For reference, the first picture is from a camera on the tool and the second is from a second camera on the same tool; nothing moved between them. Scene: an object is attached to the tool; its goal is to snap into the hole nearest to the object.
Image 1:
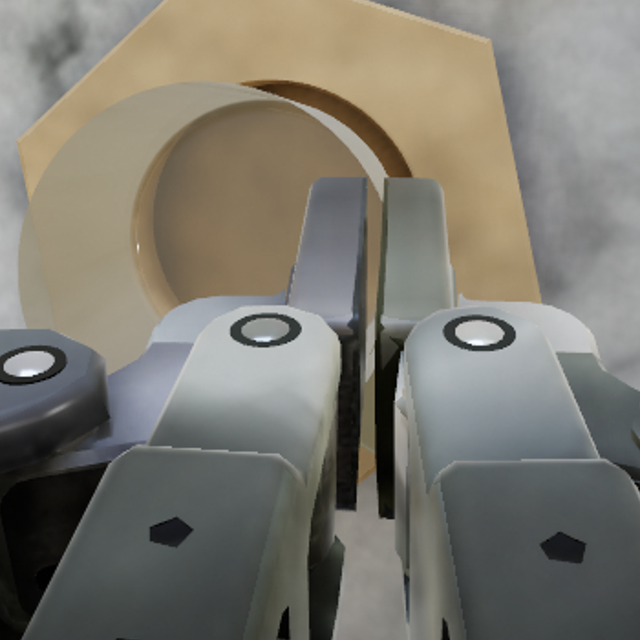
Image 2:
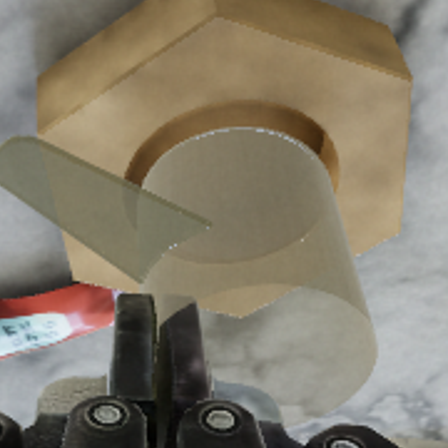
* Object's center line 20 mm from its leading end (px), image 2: [243, 261]
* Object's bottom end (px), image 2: [233, 197]
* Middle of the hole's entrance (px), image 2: [231, 187]
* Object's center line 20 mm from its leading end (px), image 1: [243, 248]
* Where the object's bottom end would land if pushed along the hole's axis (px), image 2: [231, 187]

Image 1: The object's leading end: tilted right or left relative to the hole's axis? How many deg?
3 deg left
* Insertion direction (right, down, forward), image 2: [-0.10, -0.69, 0.72]
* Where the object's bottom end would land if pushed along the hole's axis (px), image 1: [270, 232]
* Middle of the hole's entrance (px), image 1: [270, 232]
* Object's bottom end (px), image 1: [265, 235]
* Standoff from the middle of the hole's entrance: 3.4 mm
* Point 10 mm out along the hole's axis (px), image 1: [257, 239]
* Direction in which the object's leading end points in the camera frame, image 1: [0.15, -0.05, 0.99]
